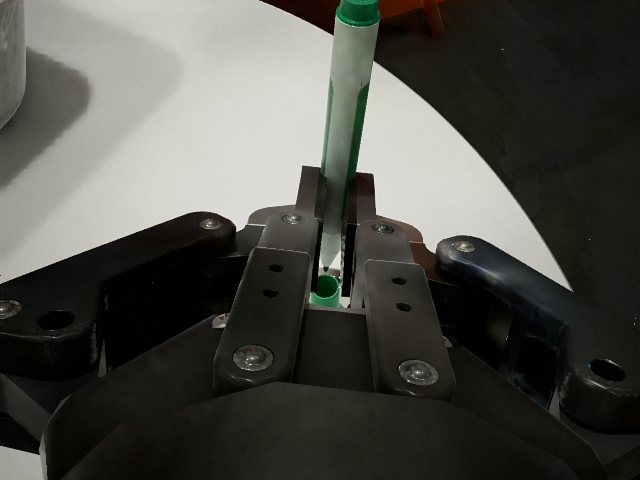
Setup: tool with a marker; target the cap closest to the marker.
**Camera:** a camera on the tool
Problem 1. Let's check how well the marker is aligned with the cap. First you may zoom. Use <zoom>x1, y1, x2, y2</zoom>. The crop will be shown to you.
<zoom>280, 200, 400, 320</zoom>
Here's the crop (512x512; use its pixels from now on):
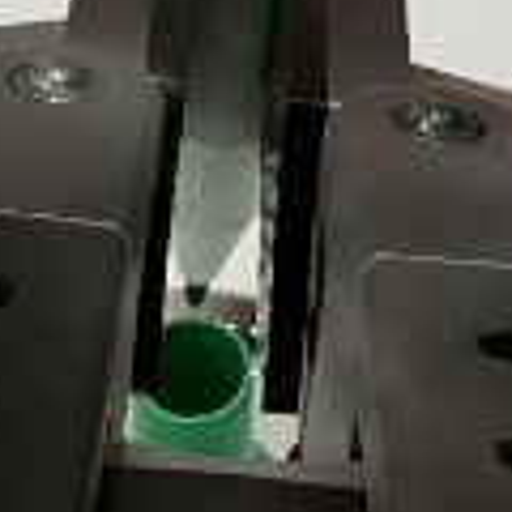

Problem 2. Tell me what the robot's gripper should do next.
Tilt the marker's back end 5° left and 9° toward the camera, pivoting on its leading end. Move the marker 2.3 mm away from the camera. Then push it straight in.

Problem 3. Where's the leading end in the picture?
(193, 311)

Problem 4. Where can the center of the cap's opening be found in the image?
(191, 368)

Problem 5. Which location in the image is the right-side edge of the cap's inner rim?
(246, 368)

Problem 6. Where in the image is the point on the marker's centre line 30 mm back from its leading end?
(226, 49)

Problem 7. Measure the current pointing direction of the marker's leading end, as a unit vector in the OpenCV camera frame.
[-0.07, 0.67, 0.74]

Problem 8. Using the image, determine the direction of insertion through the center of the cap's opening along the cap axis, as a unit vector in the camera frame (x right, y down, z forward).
[0.01, 0.55, 0.84]

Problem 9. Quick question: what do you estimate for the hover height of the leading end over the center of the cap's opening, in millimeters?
13.7 mm

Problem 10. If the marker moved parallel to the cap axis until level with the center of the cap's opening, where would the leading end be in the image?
(194, 393)

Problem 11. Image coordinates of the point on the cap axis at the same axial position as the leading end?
(190, 286)

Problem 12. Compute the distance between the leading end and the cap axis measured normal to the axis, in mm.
2.3 mm
